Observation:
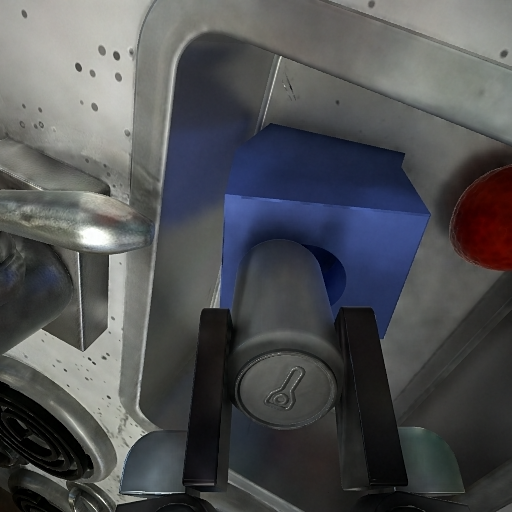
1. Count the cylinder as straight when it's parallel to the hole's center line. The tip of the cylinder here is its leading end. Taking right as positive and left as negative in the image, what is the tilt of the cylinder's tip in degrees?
-2°

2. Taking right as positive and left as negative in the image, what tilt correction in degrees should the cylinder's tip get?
2°

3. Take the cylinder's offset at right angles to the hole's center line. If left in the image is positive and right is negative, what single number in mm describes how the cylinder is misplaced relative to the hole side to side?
+7.4 mm

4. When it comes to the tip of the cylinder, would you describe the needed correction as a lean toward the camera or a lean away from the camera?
Toward

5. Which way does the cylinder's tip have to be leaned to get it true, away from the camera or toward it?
Toward

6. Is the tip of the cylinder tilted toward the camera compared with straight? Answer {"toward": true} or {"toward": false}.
{"toward": false}

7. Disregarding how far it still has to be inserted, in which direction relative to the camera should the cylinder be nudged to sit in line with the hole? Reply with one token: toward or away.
away

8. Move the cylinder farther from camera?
Yes
